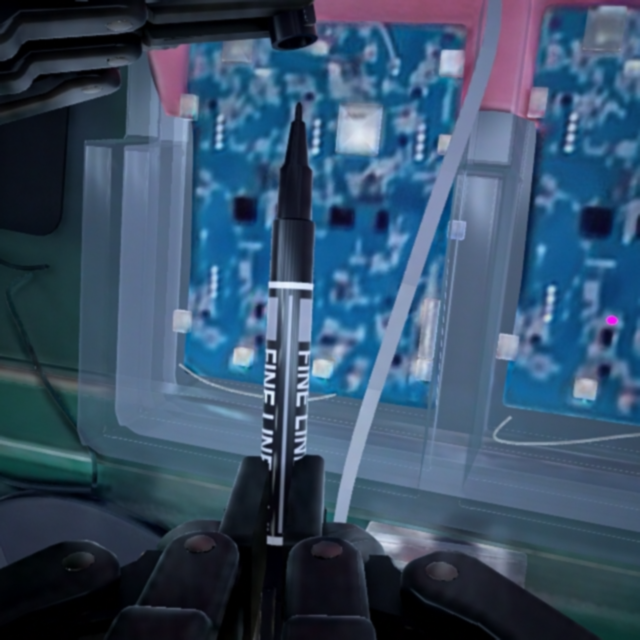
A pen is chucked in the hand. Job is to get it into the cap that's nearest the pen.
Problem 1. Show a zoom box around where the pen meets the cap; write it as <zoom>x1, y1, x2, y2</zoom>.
<zoom>110, 0, 420, 310</zoom>
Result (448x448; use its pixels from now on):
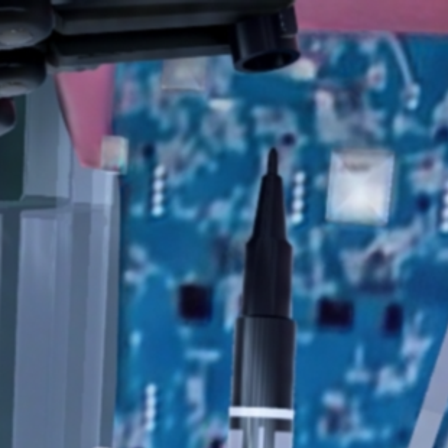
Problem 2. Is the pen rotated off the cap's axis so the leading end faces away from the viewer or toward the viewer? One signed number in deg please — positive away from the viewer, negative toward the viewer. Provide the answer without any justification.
4
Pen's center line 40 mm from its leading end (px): (261, 409)
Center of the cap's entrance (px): (266, 60)
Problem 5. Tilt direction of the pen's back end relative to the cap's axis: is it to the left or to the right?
Left
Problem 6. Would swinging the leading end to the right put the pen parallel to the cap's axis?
No
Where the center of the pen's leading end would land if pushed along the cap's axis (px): (256, 44)
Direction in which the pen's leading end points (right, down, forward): [0.05, -1.00, -0.02]
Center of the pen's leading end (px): (273, 148)
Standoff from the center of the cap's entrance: 15.7 mm
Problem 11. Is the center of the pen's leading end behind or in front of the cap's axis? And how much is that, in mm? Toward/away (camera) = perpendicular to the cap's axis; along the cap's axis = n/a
In front, 8.8 mm
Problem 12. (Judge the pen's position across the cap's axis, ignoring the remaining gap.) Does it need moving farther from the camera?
Yes.
